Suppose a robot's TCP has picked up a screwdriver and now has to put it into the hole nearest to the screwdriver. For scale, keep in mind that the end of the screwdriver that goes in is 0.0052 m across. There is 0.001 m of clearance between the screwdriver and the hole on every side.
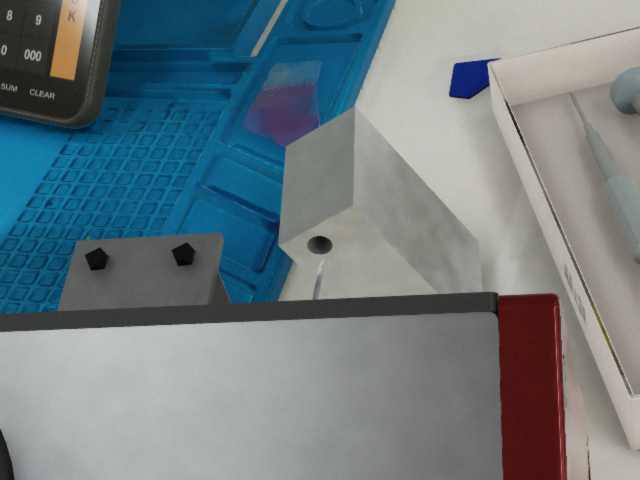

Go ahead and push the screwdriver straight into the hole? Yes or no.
No. Tilt the screwdriver's tail end 6° right, pivoting on its leading end. Move the screwdriver 1 mm left and 4 mm away from the camera. Then slide it straight in.
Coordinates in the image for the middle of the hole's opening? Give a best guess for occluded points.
(319, 245)
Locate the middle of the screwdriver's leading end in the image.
(323, 260)
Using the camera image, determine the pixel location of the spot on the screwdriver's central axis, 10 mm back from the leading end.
(317, 285)
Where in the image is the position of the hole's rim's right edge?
(332, 245)
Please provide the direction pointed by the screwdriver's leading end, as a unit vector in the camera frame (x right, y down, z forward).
[0.14, -0.67, 0.73]
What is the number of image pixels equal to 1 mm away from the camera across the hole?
2.6
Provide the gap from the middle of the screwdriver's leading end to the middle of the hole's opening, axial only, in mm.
10 mm
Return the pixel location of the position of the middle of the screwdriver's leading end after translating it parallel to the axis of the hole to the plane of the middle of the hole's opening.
(324, 234)
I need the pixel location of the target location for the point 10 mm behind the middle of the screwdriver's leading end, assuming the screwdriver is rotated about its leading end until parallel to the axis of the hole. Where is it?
(321, 285)
